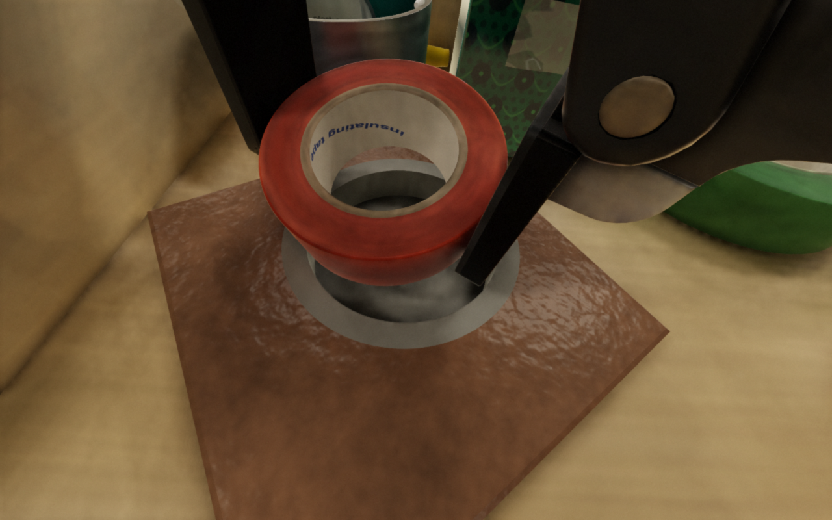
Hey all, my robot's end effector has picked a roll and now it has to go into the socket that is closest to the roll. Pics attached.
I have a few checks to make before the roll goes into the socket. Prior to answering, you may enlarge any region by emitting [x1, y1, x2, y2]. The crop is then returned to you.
[190, 0, 640, 450]
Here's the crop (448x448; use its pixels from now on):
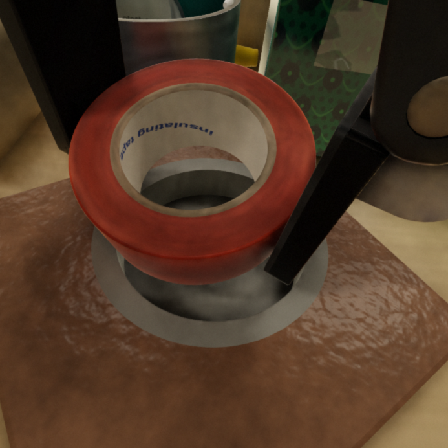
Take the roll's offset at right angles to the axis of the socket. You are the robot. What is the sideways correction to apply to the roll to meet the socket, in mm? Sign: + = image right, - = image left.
+5.0 mm
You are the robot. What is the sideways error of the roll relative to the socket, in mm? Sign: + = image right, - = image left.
-5.0 mm
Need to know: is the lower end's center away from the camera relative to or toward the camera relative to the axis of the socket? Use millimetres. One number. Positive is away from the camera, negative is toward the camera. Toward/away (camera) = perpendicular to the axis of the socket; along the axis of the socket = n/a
7.0
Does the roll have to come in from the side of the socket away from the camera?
Yes
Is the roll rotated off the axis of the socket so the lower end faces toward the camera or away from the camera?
away
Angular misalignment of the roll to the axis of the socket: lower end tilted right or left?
right
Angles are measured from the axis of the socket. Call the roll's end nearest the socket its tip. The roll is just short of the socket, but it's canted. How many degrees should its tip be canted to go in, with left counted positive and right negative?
+4°
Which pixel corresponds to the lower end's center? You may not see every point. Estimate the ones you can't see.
(198, 193)
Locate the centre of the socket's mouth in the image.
(214, 232)
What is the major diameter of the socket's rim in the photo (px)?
192 px
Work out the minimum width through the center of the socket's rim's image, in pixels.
150 px
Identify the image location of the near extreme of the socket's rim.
(210, 322)
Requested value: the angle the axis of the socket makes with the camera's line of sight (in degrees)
39 deg
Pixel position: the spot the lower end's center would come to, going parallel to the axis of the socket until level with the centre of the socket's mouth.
(198, 212)
